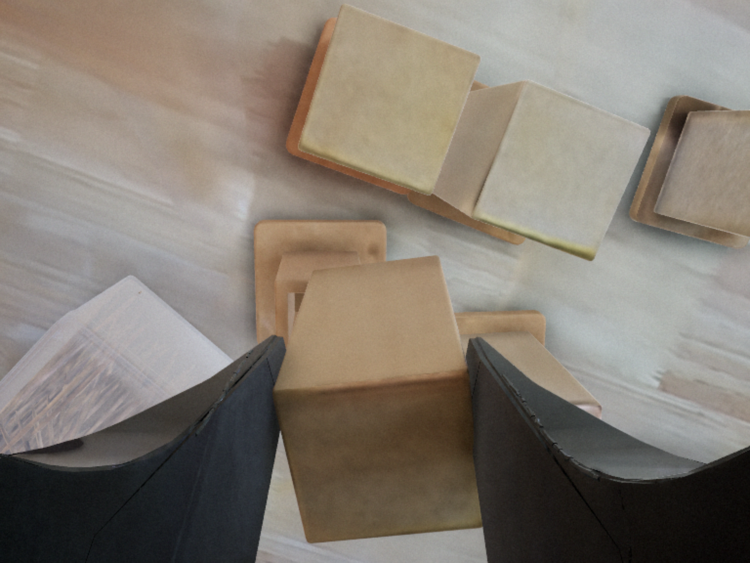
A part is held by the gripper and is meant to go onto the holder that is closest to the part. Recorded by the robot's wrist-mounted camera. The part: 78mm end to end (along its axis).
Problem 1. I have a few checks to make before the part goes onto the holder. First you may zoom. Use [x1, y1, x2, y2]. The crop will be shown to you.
[170, 193, 540, 563]
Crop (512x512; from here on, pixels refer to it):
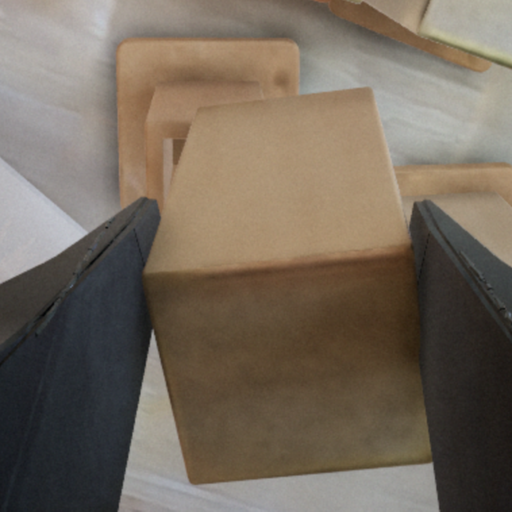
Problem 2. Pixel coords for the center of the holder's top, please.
(208, 180)
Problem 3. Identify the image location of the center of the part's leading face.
(295, 178)
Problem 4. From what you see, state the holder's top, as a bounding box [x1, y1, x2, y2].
[143, 120, 272, 239]
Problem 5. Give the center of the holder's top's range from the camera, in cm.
22.2 cm
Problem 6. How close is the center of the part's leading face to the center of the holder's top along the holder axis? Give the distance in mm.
8.2 mm
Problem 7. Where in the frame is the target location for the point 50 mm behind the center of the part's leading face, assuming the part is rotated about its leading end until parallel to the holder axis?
(320, 258)
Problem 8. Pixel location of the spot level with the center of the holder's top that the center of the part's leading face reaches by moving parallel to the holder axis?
(292, 168)
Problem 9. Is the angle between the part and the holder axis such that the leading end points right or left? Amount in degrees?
Right, 6°
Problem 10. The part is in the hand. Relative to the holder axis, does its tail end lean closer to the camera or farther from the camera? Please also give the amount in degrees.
Farther, 5°
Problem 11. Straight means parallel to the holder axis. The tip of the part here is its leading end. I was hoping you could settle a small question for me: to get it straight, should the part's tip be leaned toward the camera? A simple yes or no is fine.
No
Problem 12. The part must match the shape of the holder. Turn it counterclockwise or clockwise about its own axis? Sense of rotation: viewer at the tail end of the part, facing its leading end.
Clockwise
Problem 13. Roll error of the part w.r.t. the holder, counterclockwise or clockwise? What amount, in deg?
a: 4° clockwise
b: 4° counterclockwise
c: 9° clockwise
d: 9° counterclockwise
d
